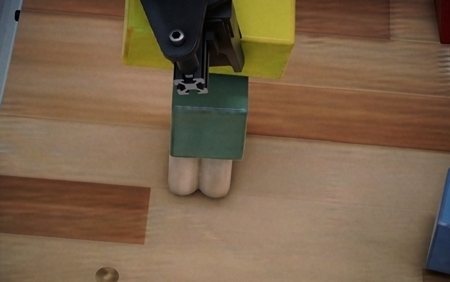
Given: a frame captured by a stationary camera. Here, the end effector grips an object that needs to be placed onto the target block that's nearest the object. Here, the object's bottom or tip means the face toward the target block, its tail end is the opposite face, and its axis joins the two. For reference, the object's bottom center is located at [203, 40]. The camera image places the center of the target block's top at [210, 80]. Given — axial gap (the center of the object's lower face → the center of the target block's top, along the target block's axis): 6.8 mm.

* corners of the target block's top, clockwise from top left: [174, 50], [249, 54], [248, 112], [170, 108]
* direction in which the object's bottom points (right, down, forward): [-0.13, 0.42, 0.90]
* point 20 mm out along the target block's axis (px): [213, 43]
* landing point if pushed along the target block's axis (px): [202, 52]
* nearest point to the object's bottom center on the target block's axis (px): [211, 68]
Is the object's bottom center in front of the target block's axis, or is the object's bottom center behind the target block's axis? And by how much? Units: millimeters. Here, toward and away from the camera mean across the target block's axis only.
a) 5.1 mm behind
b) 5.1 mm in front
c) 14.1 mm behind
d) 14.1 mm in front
c
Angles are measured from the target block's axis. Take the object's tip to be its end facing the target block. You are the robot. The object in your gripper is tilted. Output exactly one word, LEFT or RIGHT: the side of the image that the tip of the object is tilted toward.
LEFT
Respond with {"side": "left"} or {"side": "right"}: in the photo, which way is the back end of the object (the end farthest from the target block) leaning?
{"side": "right"}
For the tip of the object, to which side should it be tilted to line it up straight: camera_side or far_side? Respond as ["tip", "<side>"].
["tip", "camera_side"]
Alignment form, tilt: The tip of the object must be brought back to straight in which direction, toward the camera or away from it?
The tip must be brought back 15° toward the camera.
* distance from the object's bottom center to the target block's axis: 14.6 mm
